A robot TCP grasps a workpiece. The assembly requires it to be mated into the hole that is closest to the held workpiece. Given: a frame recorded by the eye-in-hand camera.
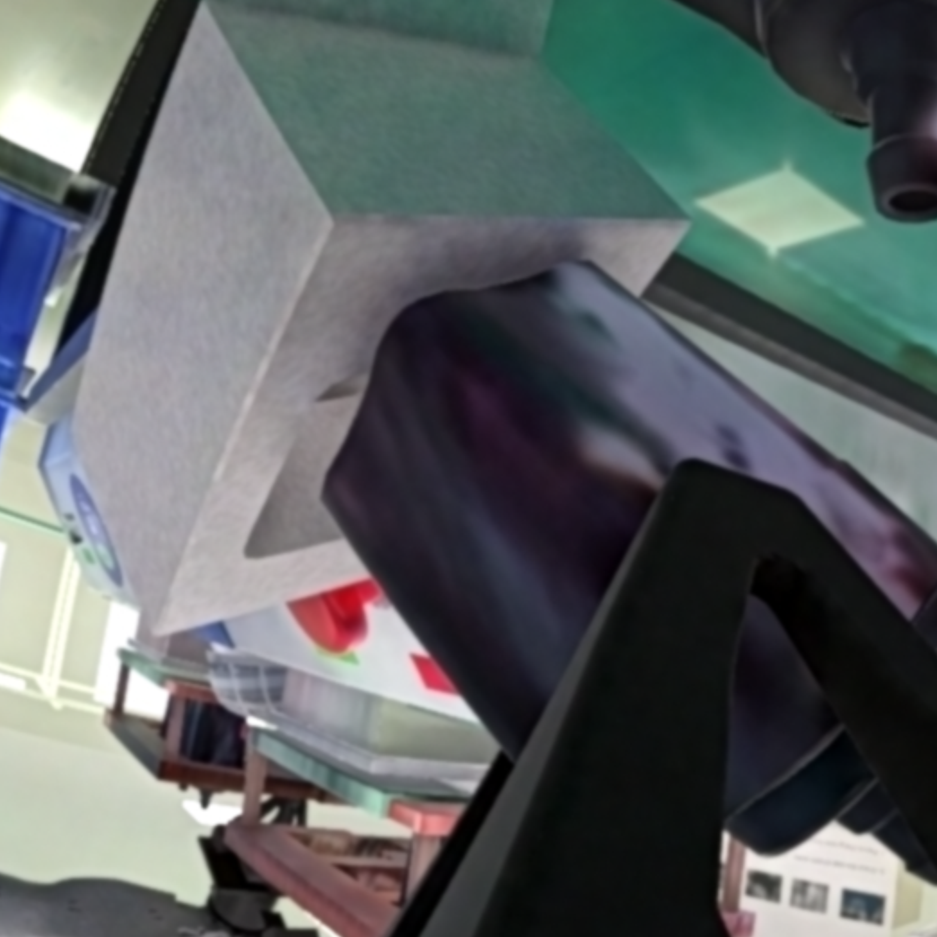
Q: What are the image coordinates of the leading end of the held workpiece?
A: (455, 379)

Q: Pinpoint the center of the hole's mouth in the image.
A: (396, 458)

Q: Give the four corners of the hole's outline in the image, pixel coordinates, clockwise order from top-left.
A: (325, 378), (561, 347), (445, 511), (235, 565)

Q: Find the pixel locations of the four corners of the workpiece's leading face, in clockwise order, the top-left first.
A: (393, 296), (601, 250), (498, 434), (308, 510)

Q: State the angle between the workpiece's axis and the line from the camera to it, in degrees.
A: 65.6

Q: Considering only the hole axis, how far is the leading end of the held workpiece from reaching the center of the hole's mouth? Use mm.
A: 4 mm

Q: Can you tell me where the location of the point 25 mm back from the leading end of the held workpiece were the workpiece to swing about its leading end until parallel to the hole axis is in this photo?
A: (561, 526)

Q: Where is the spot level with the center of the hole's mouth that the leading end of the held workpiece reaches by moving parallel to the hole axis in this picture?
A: (440, 357)

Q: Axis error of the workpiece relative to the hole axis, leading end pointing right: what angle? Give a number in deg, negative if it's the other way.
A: -7.0

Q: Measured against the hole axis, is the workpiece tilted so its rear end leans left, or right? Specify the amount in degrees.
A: 7.0° right

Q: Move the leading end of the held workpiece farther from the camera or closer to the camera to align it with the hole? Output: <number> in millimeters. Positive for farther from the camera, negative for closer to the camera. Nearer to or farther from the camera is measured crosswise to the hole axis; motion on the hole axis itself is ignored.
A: +19

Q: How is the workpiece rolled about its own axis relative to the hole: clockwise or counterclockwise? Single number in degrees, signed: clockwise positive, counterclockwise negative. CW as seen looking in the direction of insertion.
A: -3.5

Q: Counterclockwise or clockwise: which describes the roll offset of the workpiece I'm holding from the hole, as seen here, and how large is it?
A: Counterclockwise, 3.5°.

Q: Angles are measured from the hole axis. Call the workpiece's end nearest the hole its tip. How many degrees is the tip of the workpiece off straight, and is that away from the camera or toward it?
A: 1.8°, toward the camera

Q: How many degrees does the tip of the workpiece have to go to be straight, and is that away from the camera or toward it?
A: 1.8°, away from the camera
